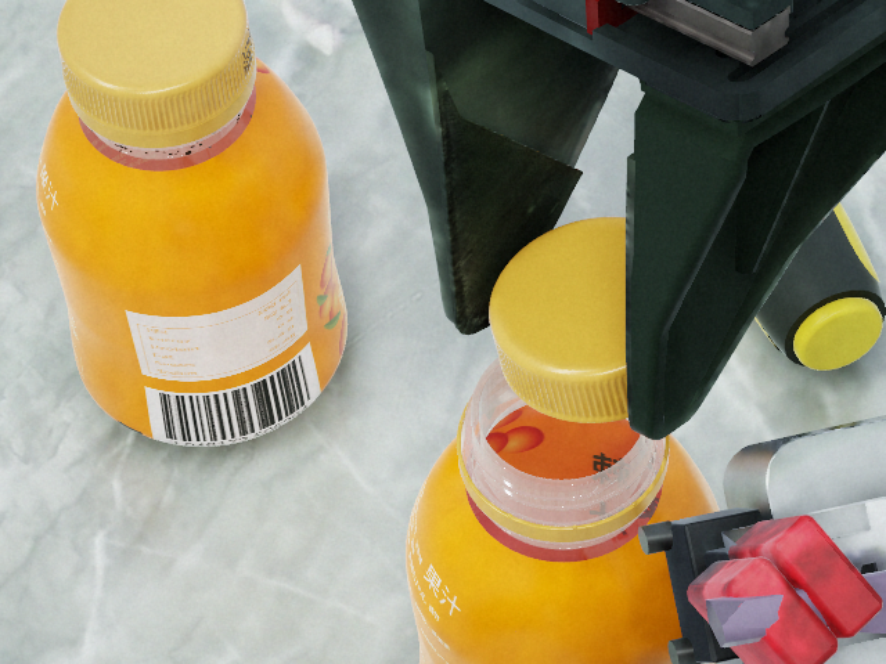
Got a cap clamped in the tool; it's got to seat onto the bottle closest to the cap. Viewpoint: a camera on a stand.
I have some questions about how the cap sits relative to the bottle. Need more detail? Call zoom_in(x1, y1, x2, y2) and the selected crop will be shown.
zoom_in(346, 124, 886, 664)
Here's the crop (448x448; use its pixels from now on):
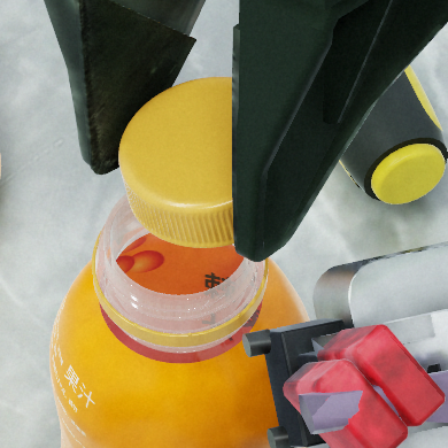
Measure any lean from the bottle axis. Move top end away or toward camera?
toward
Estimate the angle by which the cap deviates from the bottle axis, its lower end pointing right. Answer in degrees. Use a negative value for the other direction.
10
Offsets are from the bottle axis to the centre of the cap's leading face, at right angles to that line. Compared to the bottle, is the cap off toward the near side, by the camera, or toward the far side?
Toward the far side, 7 mm.
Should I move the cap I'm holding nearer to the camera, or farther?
I should move it nearer.
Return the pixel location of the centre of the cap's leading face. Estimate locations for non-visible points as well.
(216, 177)
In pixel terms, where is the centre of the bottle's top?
(179, 235)
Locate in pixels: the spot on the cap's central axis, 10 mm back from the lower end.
(208, 148)
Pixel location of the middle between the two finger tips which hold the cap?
(213, 186)
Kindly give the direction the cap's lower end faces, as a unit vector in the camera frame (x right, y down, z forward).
[0.22, 0.65, 0.73]
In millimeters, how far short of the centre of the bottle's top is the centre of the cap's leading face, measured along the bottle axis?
13 mm
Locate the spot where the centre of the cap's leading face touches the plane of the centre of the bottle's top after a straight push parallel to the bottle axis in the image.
(216, 210)
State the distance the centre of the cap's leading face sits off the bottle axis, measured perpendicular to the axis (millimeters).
11 mm
